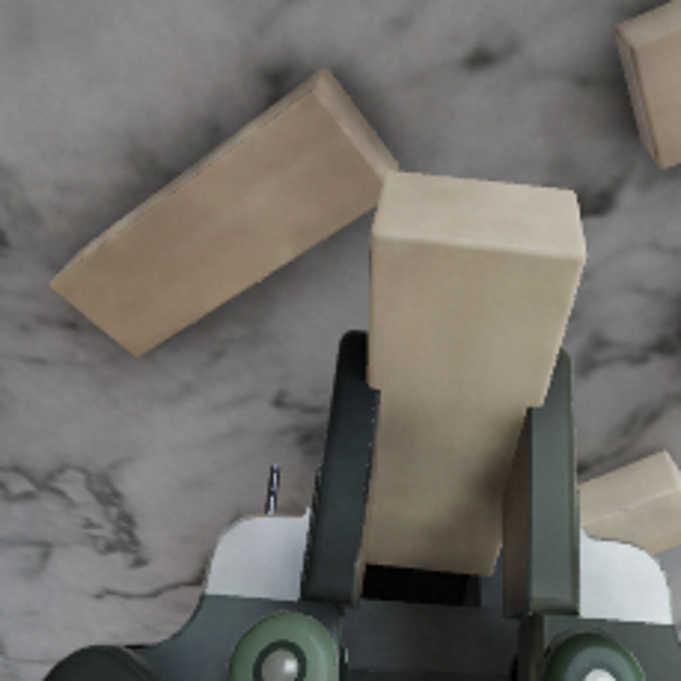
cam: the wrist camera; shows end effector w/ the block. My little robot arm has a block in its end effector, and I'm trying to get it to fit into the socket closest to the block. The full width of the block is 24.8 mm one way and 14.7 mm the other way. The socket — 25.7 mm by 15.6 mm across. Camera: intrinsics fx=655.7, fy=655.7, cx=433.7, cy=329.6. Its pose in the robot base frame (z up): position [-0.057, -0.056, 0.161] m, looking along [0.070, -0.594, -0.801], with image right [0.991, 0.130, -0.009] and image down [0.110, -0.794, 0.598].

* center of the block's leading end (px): (430, 536)
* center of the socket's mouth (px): (416, 566)
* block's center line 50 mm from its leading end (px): (457, 358)
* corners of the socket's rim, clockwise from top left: (356, 529), (478, 538), (481, 607), (347, 597)
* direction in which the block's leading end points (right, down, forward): [-0.08, 0.74, 0.67]
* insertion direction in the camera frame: [-0.11, 0.80, 0.60]
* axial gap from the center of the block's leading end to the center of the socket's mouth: 6.6 mm
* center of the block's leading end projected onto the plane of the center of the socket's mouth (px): (427, 556)
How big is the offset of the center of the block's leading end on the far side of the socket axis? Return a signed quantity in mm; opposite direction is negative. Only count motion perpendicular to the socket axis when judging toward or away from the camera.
2.8
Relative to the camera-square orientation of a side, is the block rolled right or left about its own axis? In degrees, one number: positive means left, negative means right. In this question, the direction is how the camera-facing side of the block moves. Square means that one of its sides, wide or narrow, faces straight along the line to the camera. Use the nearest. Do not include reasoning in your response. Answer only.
-4
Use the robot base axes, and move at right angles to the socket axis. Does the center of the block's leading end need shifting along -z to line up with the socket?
no
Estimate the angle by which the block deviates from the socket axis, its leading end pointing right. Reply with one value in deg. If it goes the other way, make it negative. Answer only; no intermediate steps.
1
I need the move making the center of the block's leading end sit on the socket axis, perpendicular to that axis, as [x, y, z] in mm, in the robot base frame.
[-2.1, 0.0, 2.6]
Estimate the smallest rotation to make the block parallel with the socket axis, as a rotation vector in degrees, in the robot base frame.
[-6, 0, -1]
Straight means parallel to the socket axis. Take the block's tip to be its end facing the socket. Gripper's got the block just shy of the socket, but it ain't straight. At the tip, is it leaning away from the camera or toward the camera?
Away
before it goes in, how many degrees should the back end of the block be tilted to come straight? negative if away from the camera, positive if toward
-6°
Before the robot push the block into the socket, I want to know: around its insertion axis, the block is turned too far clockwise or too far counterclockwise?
Too far clockwise
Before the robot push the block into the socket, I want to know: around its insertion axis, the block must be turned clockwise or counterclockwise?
Counterclockwise
